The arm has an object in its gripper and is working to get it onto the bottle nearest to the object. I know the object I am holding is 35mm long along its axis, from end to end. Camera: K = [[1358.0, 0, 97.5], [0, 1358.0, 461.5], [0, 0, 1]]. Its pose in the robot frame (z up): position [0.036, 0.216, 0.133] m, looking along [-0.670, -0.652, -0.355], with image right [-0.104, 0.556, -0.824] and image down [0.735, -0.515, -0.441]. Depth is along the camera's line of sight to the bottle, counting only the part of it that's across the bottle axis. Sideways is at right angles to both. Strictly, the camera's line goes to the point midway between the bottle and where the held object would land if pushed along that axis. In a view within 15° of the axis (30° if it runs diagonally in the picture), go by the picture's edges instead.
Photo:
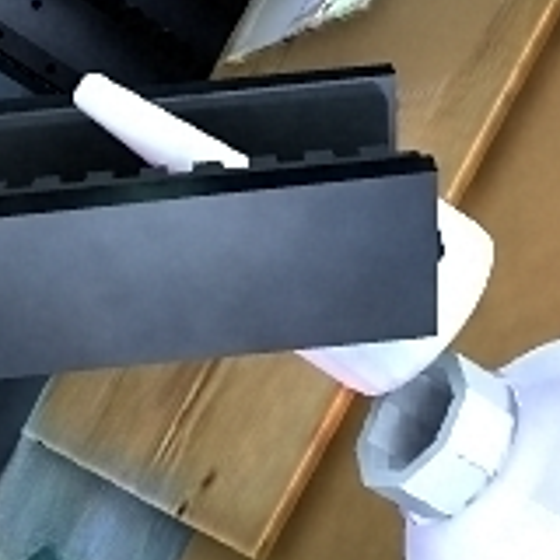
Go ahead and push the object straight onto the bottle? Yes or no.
No. Shift the object 0.0078 m toward the bottom of the picture and 0.0066 m toward the viewer. Then slide it straight on.

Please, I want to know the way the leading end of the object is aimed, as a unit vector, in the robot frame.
[0.02, -0.01, -1.00]

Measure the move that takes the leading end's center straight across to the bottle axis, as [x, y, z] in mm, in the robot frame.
[9.8, -2.9, 0.0]

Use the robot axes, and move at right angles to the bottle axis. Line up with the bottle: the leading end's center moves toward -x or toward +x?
+x

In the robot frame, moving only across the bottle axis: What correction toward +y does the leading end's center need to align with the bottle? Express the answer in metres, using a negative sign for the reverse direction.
-0.0029

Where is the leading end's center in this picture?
x=425, y=314

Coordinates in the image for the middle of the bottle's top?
x=408, y=418

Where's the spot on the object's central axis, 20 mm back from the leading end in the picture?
x=238, y=187

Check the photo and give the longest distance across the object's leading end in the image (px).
204

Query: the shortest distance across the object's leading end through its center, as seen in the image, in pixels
96

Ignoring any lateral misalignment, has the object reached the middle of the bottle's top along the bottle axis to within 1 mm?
Yes

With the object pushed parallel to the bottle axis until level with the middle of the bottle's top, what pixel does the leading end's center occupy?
x=427, y=315

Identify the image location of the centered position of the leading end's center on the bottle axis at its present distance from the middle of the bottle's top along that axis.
x=406, y=416

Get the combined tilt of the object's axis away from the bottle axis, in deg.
1.1
